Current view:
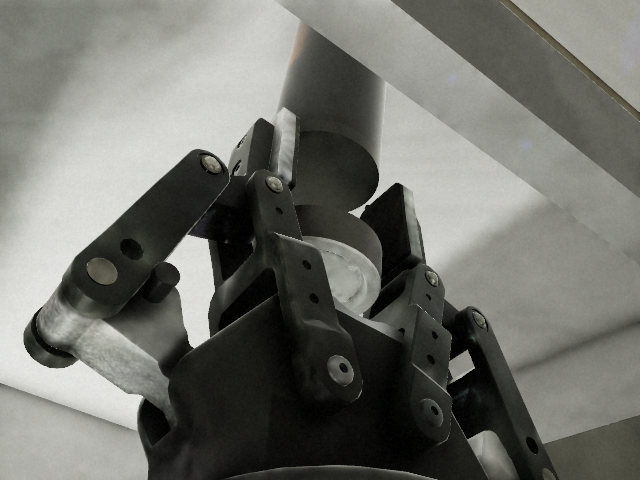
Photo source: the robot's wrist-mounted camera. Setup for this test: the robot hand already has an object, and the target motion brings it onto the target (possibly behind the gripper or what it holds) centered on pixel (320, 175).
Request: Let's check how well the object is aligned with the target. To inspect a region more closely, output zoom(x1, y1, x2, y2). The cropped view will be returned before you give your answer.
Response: zoom(160, 50, 460, 350)
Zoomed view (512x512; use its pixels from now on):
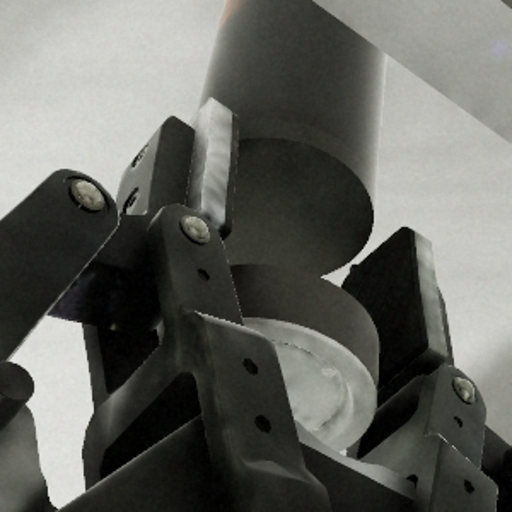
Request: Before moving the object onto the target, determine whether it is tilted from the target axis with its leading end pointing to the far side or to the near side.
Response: far side
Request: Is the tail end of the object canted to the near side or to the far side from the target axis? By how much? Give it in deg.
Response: 2 deg to the near side
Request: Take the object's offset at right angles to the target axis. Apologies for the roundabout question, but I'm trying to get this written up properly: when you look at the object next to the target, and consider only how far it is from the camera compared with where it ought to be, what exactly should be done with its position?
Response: Move it farther from the camera
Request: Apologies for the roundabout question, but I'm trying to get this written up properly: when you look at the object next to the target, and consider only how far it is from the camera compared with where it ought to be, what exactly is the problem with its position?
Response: It's too close to the camera
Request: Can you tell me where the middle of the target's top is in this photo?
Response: (274, 214)
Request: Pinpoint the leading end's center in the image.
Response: (266, 343)
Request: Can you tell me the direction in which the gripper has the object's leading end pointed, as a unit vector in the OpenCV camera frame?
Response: [0.09, -0.75, 0.66]
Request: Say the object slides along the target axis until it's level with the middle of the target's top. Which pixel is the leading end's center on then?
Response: (285, 207)
